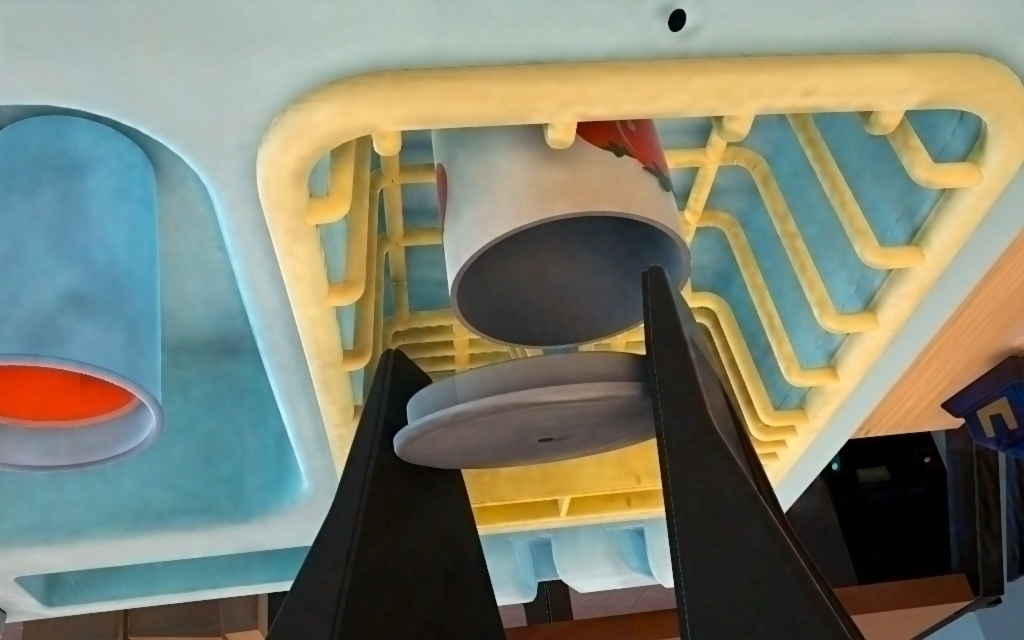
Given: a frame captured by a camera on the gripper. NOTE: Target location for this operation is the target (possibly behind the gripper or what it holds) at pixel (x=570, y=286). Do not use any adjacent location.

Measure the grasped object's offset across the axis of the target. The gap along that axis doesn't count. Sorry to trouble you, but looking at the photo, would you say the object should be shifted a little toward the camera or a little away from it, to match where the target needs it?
away

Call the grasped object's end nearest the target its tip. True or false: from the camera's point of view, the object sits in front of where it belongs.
True

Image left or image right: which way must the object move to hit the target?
Image right

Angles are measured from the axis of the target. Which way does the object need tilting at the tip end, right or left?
Left

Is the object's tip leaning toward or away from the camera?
It's leaning toward the camera.

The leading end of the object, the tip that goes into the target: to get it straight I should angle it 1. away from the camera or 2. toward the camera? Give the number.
1
